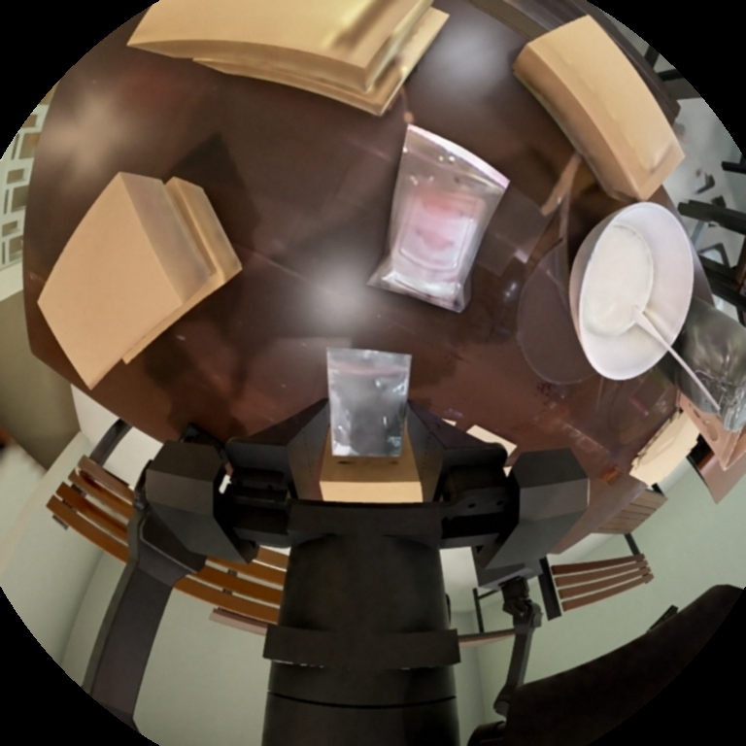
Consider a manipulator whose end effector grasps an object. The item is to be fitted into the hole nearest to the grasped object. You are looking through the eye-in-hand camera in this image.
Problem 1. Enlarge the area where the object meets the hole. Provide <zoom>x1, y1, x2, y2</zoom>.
<zoom>270, 320, 500, 550</zoom>
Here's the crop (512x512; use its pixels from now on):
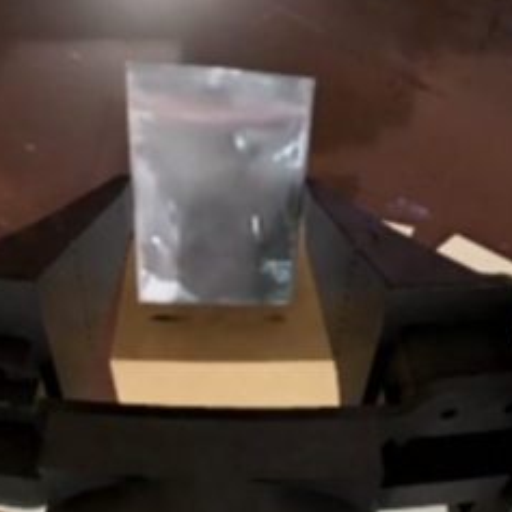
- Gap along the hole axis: 26 mm
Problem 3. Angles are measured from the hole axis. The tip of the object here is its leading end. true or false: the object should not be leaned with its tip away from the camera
false
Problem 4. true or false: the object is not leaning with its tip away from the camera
true
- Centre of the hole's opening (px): (216, 319)
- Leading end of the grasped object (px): (214, 304)
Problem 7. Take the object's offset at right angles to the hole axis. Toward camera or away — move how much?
16 mm away from the camera.
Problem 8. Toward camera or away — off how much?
16 mm toward the camera.
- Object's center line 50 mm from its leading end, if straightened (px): (210, 176)
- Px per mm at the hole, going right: 2.8
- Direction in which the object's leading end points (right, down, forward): [-0.01, 0.92, 0.40]
